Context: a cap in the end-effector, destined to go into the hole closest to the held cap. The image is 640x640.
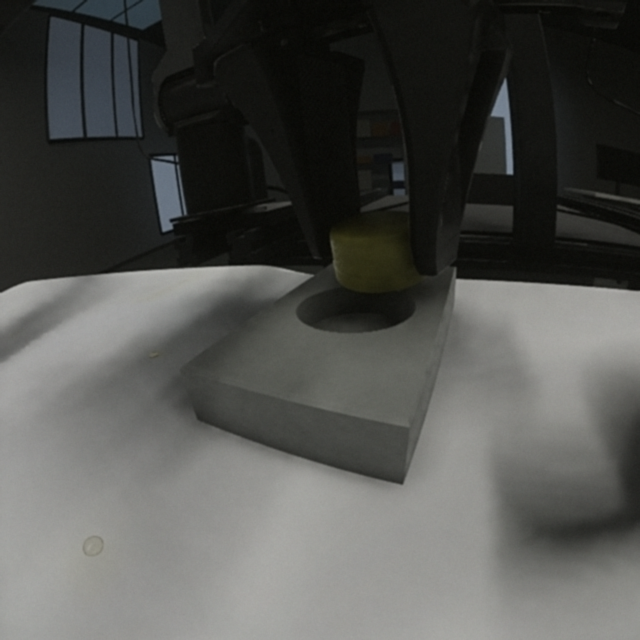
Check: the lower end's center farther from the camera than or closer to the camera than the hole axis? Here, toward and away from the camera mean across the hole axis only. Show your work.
Lower end at [383, 270], hole at [355, 305]
Gap along the axis ≈ 5.2 mm
Pushed straight in, it lands at [383, 285]
Its miss has a component of 19.6 px farther from the camera
Scale that way ≈ 1.13 px/mm
Offset = 19.6 / 1.13 = 17.3 mm
=> farther

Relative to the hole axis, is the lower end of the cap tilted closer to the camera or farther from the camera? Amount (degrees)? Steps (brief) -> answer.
If it were straight, the cap would be seen about 74° from end-on
It's seen about 65° from end-on
Its top leans 74 - 65 = 9° closer to the camera, so its lower end points farther from the camera
=> farther, 9°

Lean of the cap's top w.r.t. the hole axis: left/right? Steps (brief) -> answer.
Lower end at [383, 270]
10 mm back along its center line: [379, 241]
If it were straight, that would be at [382, 240]
The difference has a component of 2.9 px left
At about 3.14 px/mm, that's 2.9 / 3.14 = 0.9 mm
Its top leans asin(0.9 / 10) = 5° that way, so its lower end points right
=> left

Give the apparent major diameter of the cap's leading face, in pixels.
94 px

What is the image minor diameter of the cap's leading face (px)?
40 px

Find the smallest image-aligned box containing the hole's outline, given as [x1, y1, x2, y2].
[296, 286, 415, 333]

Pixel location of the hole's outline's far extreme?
[357, 286]

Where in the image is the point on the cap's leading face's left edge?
[336, 275]

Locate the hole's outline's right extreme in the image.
[415, 304]

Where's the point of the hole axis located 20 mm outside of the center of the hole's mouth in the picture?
[351, 236]

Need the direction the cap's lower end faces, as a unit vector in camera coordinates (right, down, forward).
[0.20, 0.83, 0.52]
